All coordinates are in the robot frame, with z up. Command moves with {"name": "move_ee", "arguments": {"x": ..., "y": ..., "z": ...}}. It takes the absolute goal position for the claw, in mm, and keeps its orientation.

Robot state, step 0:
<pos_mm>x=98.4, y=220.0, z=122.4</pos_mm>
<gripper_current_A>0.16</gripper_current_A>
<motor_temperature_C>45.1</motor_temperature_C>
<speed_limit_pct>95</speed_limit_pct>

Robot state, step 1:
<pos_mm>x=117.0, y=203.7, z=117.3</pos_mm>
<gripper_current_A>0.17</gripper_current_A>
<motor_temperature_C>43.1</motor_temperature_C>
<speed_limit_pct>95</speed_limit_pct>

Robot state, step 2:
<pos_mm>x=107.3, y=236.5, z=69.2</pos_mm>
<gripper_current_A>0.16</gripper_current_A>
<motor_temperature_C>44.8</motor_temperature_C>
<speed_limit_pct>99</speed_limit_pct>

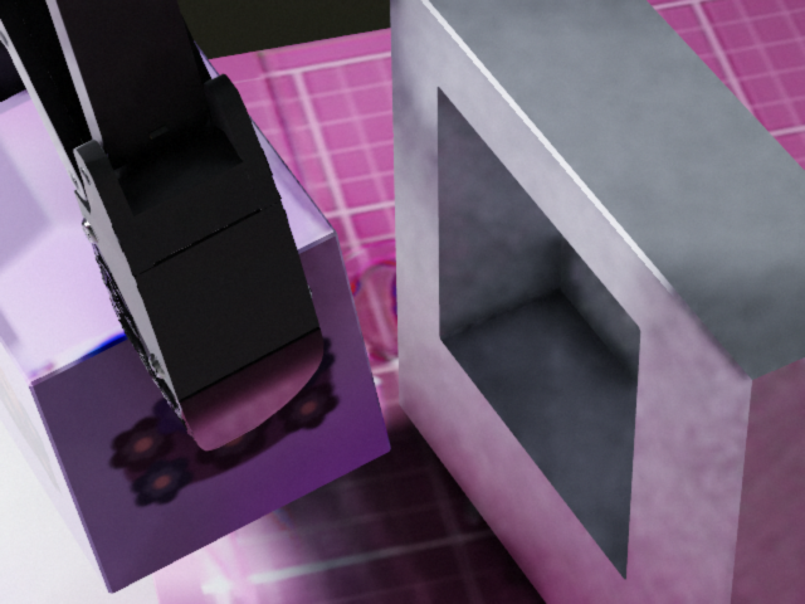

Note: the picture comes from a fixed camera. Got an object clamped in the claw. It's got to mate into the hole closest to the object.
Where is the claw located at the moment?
x=107.3, y=236.5, z=69.2
